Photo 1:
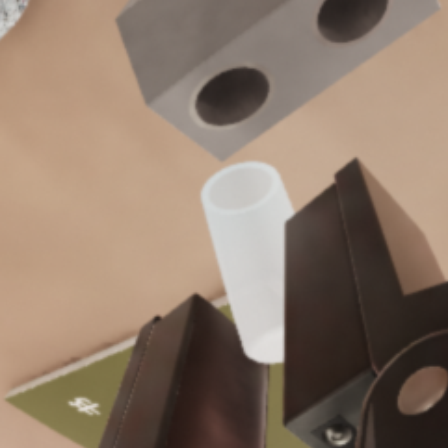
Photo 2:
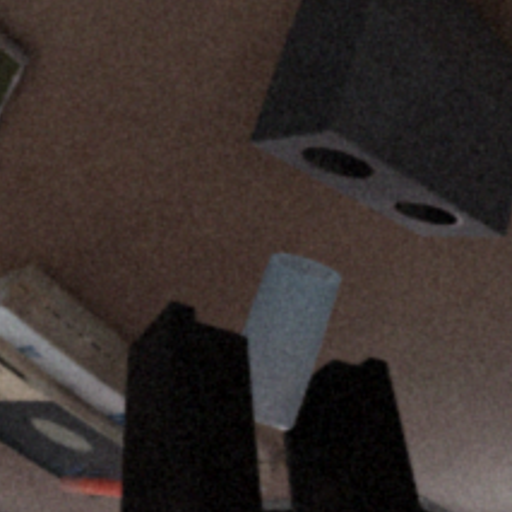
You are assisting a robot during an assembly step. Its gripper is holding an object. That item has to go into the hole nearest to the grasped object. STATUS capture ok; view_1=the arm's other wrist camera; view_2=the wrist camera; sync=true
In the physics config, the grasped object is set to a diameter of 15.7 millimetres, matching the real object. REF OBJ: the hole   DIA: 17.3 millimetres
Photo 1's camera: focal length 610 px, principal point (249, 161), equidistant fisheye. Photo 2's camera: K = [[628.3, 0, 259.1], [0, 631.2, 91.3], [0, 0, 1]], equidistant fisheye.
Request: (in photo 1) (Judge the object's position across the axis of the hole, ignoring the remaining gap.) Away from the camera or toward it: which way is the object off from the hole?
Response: toward

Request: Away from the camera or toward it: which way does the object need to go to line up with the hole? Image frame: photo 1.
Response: away

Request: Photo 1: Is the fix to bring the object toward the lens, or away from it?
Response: Away from the lens, 5.3 mm.

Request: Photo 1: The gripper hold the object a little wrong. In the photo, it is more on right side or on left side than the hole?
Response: Left side

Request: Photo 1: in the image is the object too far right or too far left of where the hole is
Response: too far left

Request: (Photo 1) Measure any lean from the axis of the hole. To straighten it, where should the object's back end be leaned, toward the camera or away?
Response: It should be leaned away from the camera.

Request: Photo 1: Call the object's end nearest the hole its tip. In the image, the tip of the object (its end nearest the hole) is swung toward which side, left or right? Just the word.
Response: right

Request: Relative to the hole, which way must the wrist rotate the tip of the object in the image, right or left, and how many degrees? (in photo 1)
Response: Left, 5 degrees
